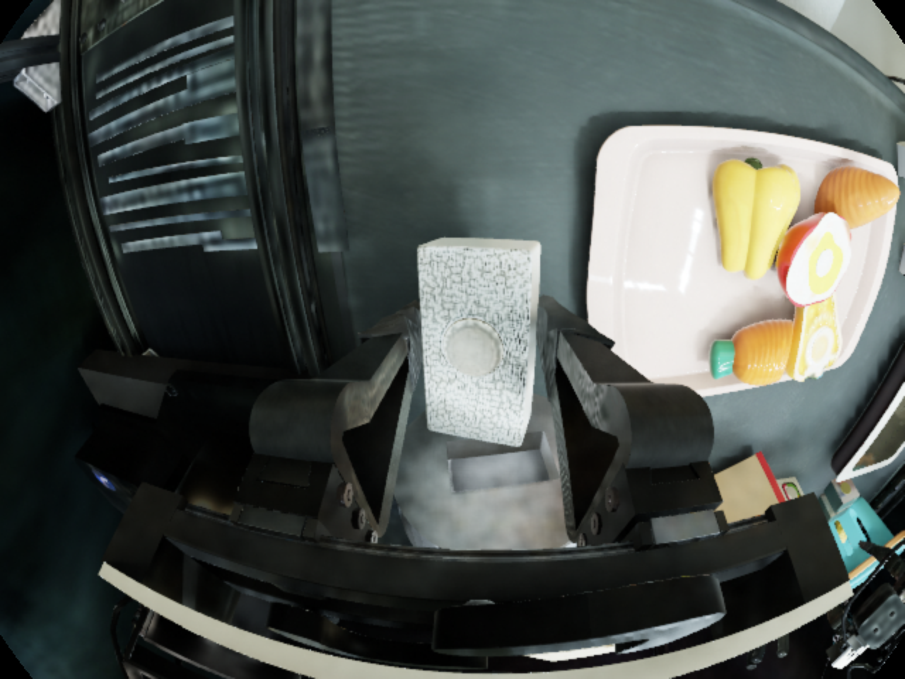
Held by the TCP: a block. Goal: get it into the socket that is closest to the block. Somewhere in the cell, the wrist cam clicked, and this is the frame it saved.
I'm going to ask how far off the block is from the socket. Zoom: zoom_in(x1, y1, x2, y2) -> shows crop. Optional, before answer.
zoom_in(290, 190, 680, 580)
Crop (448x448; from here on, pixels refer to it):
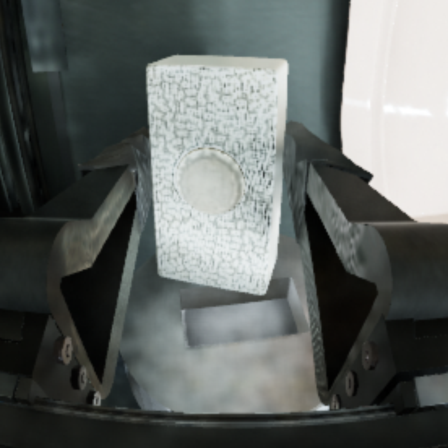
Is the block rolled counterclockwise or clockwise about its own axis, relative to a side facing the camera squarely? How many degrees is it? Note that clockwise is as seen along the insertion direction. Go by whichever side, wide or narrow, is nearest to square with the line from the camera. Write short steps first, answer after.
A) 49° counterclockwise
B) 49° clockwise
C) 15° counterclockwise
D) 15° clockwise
Across its leading end, its midline runs from (168, 260) to (271, 278)
Square to the camera, that would run from (165, 268) to (271, 269)
So it's rolled about 15° clockwise
Answer: D
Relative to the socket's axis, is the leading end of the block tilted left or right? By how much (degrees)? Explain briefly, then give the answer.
Leading end at (218, 269)
50 mm back along its center line: (220, 126)
If it were straight, that would be at (220, 140)
The difference has a component of 1.5 px left
At about 3.59 px/mm, that's 1.5 / 3.59 = 0.4 mm
Its back end leans asin(0.4 / 50) = 0° that way
Answer: 0°
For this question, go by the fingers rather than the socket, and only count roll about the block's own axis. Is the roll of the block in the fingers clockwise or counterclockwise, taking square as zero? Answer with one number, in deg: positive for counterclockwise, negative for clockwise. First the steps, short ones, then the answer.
Across its leading end, its midline runs from (168, 260) to (271, 278)
Square in the fingers, that would run from (165, 267) to (271, 269)
So it's rolled about 15° clockwise
Answer: -15
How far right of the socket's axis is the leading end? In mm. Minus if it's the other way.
-8.8
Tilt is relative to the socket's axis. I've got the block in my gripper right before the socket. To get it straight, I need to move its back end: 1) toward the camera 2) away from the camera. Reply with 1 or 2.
1
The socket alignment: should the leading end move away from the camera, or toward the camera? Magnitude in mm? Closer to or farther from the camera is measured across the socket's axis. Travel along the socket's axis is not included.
toward, 12.4 mm
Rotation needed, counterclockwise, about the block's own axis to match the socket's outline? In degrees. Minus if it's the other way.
25
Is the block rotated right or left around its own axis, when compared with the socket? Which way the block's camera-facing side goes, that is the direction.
left
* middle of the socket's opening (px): (242, 310)
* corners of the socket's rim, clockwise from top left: (179, 289), (291, 276), (310, 331), (185, 347)
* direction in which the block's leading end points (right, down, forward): [0.02, 0.92, 0.39]
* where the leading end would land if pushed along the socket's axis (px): (218, 281)
